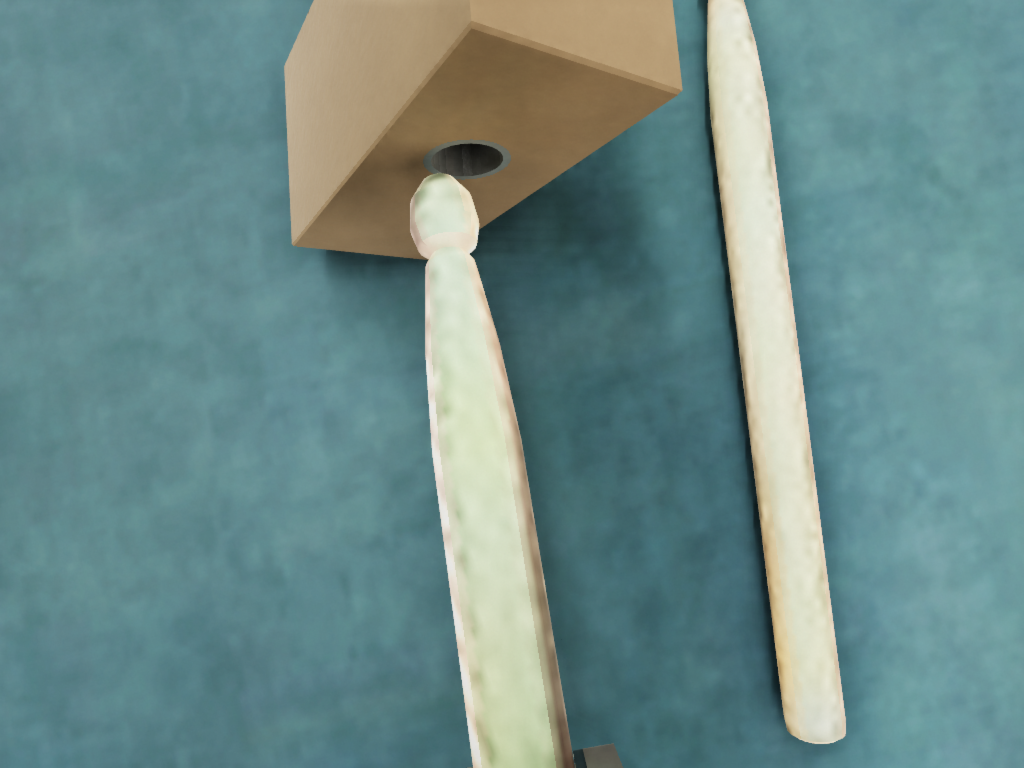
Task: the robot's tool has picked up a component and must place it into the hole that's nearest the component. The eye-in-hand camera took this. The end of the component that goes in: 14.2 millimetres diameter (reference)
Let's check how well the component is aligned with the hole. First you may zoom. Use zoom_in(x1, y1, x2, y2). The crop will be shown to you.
zoom_in(310, 20, 680, 390)
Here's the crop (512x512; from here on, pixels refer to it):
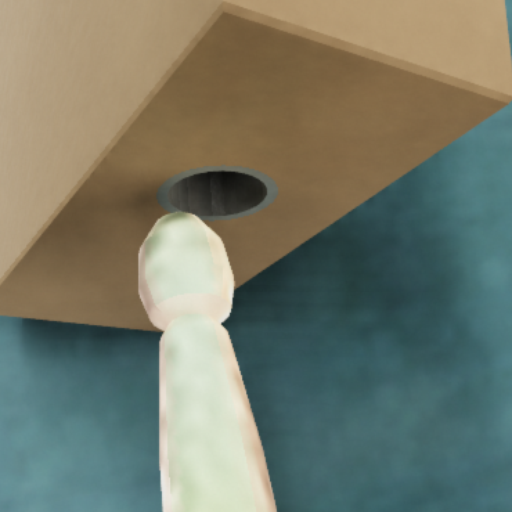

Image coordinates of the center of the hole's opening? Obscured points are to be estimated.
[217, 194]

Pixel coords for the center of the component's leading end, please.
[176, 216]

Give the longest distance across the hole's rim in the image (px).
100 px

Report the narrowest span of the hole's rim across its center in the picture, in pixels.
45 px

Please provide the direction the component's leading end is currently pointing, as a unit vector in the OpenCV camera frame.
[-0.16, -0.95, 0.27]

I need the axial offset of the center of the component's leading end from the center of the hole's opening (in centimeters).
0.45 cm

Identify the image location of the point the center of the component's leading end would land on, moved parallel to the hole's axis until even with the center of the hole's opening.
[174, 187]

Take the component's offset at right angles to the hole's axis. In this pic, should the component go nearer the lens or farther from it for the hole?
Farther

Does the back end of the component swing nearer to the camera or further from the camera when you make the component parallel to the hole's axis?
further

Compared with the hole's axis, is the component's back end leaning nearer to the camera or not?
yes

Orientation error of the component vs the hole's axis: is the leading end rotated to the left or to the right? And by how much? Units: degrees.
left, 4 degrees

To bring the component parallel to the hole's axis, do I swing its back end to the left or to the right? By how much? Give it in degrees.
left, 4 degrees
